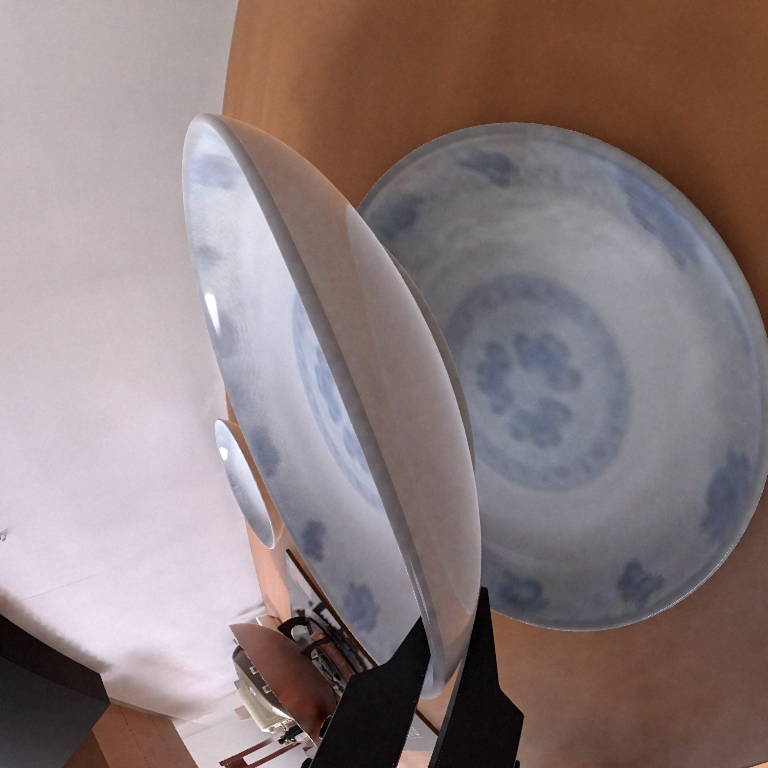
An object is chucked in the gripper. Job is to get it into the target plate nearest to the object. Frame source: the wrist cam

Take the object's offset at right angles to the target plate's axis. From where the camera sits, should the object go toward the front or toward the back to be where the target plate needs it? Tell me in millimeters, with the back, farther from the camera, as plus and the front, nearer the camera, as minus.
-26.9 mm

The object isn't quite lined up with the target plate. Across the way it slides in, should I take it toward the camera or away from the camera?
toward

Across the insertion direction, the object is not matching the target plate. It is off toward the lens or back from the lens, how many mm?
Back from the lens, 26.9 mm.

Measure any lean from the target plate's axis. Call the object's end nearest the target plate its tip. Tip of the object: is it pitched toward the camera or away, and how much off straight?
Toward, 10°

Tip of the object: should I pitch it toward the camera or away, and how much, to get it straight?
Away, 10°

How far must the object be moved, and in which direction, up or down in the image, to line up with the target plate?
26.4 mm down
